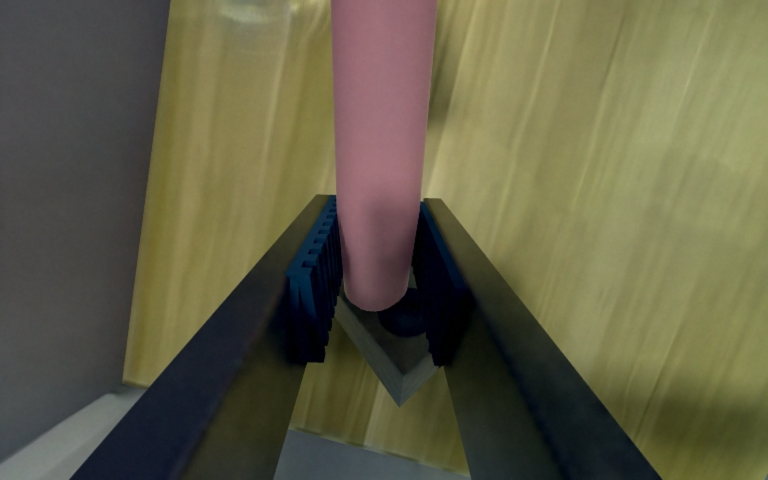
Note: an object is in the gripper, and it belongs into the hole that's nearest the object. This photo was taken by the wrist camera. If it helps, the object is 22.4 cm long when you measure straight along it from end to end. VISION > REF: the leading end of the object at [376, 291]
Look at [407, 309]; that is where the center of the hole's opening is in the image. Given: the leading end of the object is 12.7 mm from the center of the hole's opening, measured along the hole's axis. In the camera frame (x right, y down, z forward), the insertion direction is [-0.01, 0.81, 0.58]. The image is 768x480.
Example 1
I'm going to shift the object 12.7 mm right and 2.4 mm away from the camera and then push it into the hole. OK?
Yes. It's already straight, so go ahead.
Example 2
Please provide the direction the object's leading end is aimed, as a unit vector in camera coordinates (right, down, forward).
[-0.03, 0.81, 0.58]
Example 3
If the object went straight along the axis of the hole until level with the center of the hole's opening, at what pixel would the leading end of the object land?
[376, 312]
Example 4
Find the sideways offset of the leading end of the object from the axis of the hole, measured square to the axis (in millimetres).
12.9 mm
